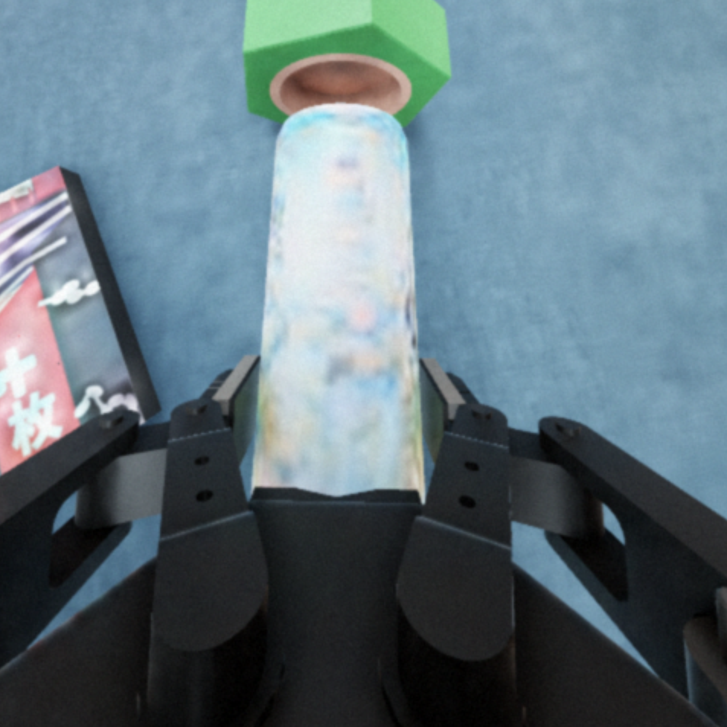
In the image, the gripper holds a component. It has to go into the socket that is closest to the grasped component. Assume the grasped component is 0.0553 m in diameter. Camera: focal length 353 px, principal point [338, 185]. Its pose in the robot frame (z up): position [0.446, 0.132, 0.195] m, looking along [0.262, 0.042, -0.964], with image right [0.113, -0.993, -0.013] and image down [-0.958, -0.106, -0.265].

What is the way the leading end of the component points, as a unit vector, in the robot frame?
[0.99, 0.10, -0.03]

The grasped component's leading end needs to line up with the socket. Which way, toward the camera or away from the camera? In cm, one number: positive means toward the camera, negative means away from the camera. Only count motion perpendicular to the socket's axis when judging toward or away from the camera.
-0.59

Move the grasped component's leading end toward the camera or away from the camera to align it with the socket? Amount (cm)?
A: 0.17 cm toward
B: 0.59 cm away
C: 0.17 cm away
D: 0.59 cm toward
B

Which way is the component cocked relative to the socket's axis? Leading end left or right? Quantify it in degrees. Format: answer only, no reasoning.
Right, 1°

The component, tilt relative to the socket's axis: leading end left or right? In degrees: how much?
Right, 1°

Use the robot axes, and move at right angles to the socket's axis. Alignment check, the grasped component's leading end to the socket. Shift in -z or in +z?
-z

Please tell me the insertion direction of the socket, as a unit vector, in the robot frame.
[0.99, 0.12, 0.00]

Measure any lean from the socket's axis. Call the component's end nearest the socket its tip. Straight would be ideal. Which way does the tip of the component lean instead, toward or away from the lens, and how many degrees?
Away from the lens, 2°

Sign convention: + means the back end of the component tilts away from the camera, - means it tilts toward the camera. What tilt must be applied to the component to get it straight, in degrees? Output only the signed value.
+2
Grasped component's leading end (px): [341, 132]
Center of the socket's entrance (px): [340, 97]
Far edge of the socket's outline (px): [340, 123]
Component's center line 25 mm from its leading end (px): [341, 188]
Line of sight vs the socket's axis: 60°
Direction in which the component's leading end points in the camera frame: [0.01, -0.96, 0.30]
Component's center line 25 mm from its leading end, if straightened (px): [342, 188]
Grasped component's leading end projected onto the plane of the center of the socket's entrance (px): [341, 90]
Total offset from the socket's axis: 0.60 cm
